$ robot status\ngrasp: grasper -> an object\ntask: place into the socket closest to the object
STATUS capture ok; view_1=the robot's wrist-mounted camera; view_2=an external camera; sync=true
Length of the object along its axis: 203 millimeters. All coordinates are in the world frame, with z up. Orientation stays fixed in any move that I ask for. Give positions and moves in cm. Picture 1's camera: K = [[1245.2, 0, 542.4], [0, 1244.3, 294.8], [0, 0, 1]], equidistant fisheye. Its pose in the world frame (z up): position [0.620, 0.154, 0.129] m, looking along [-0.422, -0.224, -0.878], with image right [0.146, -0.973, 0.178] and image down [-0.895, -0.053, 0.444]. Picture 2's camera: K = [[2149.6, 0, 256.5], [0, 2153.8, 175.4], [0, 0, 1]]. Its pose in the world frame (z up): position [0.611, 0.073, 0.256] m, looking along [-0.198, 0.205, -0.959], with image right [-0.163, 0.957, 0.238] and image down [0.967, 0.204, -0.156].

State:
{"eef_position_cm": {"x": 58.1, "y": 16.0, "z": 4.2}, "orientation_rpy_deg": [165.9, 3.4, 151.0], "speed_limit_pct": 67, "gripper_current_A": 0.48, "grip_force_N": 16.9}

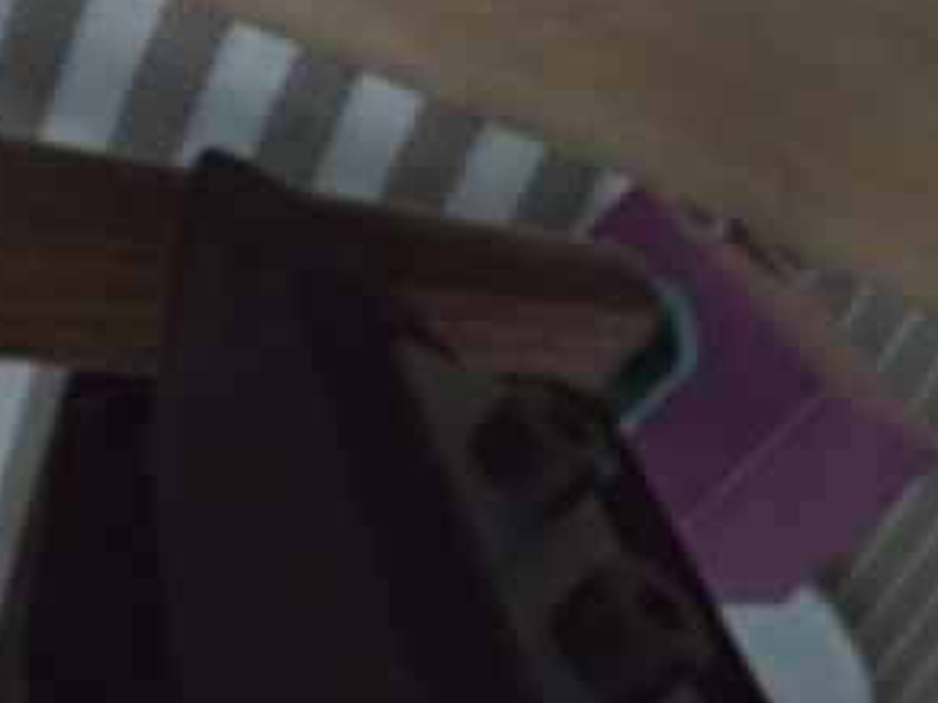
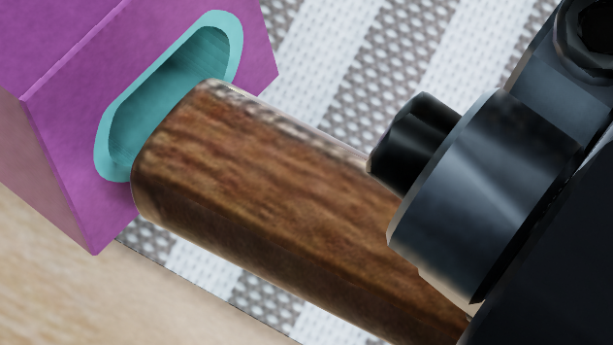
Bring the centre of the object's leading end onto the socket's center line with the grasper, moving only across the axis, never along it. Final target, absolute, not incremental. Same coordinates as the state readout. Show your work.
Now at {"x": 58.1, "y": 16.0, "z": 4.2}
Move by {"x": -0.4, "y": 0.1, "z": 0.2}
x: 58.1 - 0.4 = 57.7
y: 16.0 + 0.1 = 16.1
z: 4.2 + 0.2 = 4.4
Answer: {"x": 57.7, "y": 16.1, "z": 4.4}
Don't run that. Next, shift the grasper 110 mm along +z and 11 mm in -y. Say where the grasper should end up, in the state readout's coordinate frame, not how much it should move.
{"x": 58.1, "y": 14.9, "z": 15.2}
